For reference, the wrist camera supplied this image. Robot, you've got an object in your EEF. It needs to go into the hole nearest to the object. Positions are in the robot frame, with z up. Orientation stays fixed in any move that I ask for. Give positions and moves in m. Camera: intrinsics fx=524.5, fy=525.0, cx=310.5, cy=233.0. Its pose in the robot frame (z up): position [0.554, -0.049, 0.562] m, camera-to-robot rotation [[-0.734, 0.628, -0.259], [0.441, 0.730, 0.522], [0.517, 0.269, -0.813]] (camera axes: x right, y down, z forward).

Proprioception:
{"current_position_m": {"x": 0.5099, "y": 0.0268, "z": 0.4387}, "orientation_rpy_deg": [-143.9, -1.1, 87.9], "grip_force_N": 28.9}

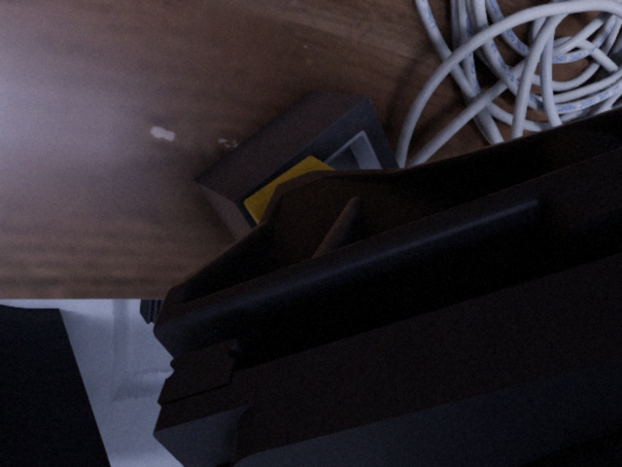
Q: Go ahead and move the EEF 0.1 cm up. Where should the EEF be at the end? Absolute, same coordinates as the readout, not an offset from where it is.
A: {"x": 0.5099, "y": 0.0268, "z": 0.4397}
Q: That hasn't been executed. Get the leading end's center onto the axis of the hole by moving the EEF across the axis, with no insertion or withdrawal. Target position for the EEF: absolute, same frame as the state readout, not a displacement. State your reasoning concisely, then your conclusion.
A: Now at {"x": 0.5099, "y": 0.0268, "z": 0.4387}
Move by {"x": -0.0215, "y": 0.0107, "z": 0.0000}
x: 0.5099 - 0.0215 = 0.4884
y: 0.0268 + 0.0107 = 0.0375
z: 0.4387 + 0.0000 = 0.4387
So: {"x": 0.4884, "y": 0.0375, "z": 0.4387}
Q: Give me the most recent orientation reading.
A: [-143.9, -1.1, 87.9]
